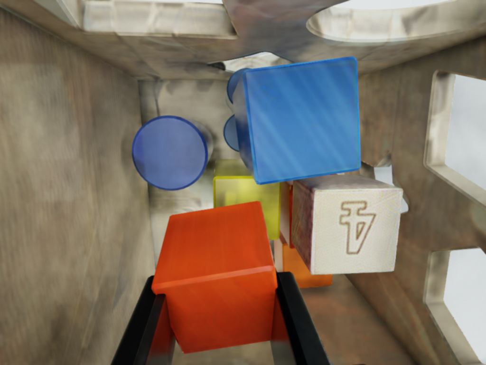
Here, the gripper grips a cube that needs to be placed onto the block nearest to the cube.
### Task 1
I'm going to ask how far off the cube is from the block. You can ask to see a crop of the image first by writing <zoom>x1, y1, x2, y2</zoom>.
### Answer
<zoom>130, 100, 350, 320</zoom>
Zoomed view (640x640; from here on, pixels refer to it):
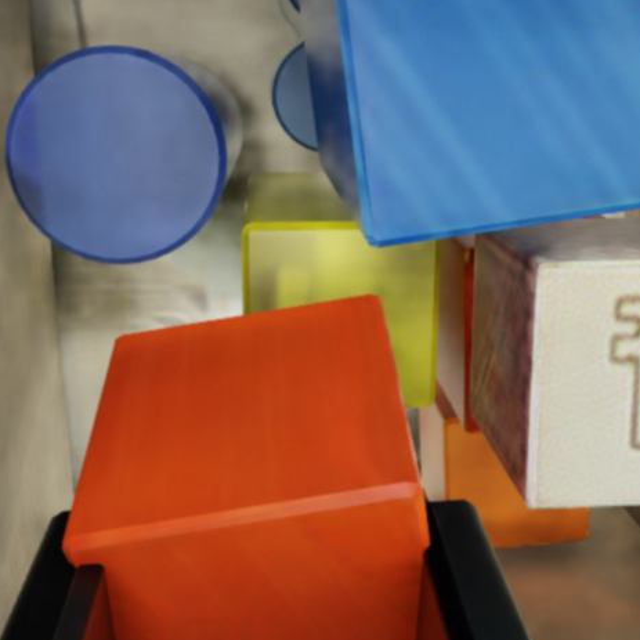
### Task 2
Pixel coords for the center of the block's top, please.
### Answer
(342, 320)
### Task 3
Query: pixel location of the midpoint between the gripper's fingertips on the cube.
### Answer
(270, 595)
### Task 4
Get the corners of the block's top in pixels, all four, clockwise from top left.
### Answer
(240, 222), (444, 221), (436, 410), (243, 416)
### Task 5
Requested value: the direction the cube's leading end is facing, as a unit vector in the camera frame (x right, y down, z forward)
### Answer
[-0.07, -0.50, 0.86]
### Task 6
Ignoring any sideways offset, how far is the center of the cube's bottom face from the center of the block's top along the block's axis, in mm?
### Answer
23 mm
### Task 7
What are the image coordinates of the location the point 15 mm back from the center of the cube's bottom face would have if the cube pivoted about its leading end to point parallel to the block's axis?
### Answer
(272, 474)
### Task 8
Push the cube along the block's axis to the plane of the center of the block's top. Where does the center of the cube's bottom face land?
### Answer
(269, 344)
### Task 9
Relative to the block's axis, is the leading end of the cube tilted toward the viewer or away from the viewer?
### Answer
Toward
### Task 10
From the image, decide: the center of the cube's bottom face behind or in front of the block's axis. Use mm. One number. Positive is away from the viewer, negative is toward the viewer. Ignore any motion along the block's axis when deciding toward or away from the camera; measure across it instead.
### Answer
2
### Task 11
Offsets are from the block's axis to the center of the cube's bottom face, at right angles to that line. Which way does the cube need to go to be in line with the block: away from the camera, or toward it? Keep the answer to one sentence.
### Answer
It needs to go toward the camera.
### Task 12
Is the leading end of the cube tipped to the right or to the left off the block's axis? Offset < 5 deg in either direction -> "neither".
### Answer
neither
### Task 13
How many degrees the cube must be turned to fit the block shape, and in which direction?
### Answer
11° clockwise
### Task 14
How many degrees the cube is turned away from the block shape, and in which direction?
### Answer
11° counterclockwise
